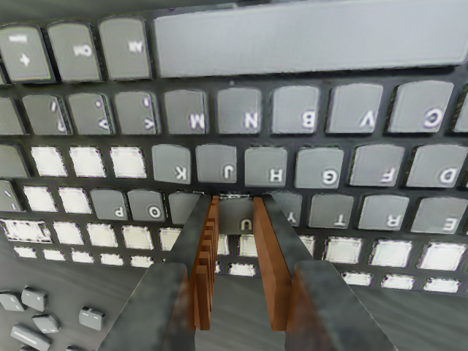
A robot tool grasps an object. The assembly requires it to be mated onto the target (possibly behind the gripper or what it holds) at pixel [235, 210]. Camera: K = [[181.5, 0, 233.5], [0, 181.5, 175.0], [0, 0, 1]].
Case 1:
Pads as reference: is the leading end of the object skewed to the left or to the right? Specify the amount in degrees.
Hard to tell from this view: probably between 37° left and 7° right. I'd look again from closer, or from another side.

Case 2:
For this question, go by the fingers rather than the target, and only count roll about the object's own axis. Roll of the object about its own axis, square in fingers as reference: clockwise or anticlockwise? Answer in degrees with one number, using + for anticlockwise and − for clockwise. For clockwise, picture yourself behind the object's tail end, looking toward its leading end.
-1
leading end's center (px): (235, 215)
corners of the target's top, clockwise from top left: (218, 195), (252, 196), (251, 224), (219, 223)
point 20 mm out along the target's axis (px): (228, 242)
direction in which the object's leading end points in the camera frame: [-0.01, -0.30, 0.95]
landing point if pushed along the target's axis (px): (236, 210)
